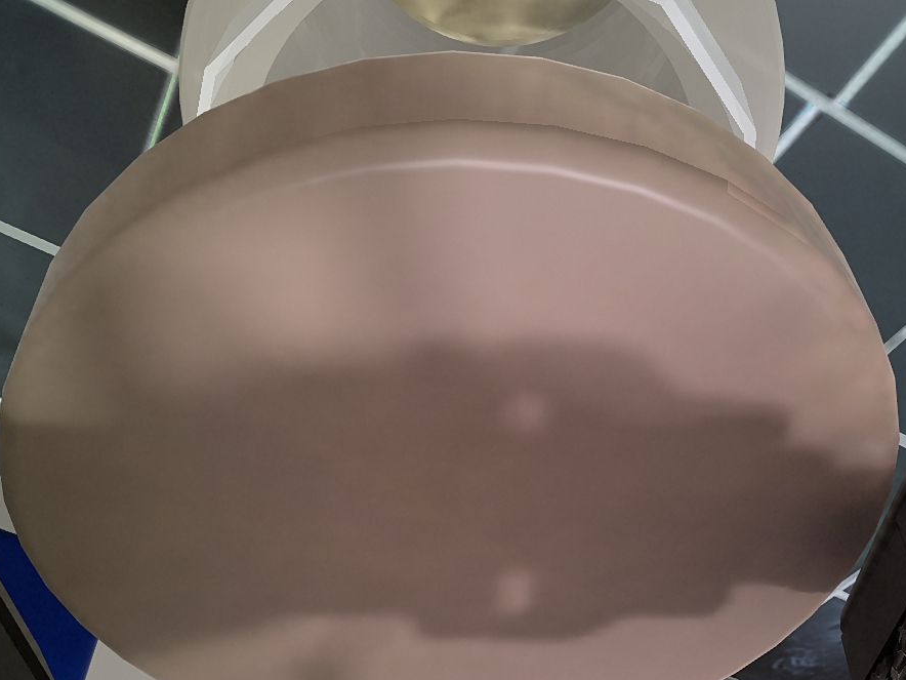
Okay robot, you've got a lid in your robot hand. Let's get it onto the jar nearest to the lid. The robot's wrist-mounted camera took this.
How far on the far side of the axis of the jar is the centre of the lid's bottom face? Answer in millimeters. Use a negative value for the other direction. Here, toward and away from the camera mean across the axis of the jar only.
17.4
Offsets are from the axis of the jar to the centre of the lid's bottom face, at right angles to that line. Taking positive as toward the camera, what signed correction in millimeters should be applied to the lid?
+17.4 mm
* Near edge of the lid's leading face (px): (488, 44)
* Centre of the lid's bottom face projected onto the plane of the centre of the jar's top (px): (458, 339)
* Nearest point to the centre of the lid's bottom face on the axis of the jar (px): (455, 344)
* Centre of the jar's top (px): (466, 239)
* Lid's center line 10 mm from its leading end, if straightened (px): (443, 500)
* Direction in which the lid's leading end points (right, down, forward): [-0.03, -0.73, 0.68]
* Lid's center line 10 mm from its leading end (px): (450, 500)
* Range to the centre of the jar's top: 13.7 cm
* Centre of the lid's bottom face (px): (448, 445)
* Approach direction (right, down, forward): [0.07, -0.73, 0.68]
